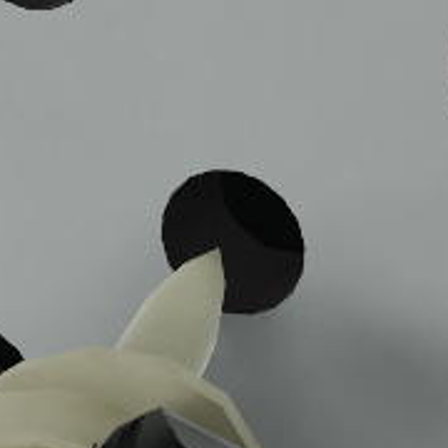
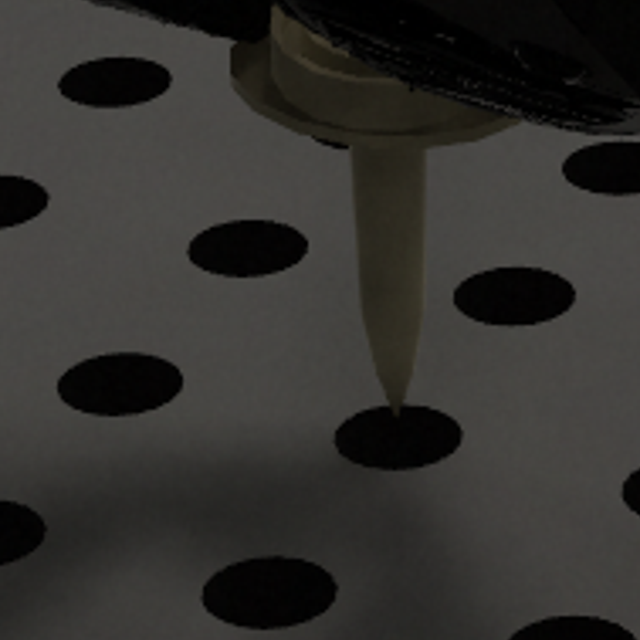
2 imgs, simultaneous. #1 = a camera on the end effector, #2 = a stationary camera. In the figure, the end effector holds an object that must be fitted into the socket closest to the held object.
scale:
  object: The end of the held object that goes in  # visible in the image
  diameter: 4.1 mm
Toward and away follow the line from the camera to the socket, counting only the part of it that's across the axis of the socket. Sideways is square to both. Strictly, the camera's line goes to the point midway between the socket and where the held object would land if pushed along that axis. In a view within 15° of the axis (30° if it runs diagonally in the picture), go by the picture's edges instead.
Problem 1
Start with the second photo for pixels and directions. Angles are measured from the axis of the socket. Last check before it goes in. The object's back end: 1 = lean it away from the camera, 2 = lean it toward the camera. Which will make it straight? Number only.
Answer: 1
